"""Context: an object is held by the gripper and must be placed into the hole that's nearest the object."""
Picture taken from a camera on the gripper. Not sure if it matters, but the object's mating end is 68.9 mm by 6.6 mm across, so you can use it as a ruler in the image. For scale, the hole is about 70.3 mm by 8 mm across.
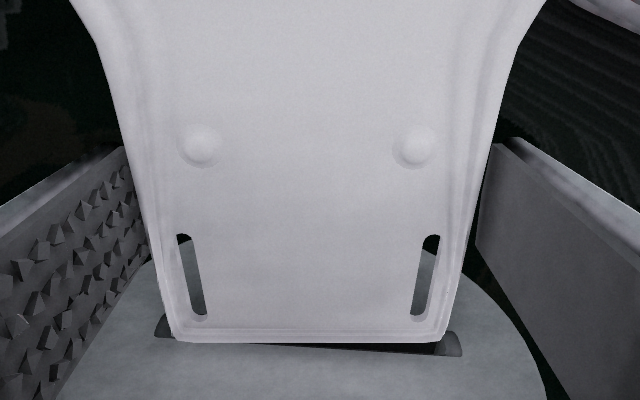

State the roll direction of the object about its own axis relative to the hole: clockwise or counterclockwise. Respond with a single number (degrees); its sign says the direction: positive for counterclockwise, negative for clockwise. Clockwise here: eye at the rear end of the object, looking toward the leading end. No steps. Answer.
+1.5
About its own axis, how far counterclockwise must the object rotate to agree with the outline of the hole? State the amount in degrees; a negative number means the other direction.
-1.5
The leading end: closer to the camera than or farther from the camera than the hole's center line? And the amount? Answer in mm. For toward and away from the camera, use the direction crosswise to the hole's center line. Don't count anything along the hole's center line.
Closer, 2.9 mm
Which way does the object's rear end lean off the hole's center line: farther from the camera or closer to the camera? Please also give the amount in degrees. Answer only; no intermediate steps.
Farther, 0.8°
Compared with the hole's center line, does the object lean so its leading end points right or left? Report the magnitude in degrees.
Right, 3.5°
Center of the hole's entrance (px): [309, 333]
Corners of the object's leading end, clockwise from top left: [183, 325], [434, 325], [440, 345], [176, 344]
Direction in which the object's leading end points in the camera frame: [-0.01, 0.89, 0.46]
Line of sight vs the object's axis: 45.1°
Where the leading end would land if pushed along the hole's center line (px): [308, 342]
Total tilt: 3.6°
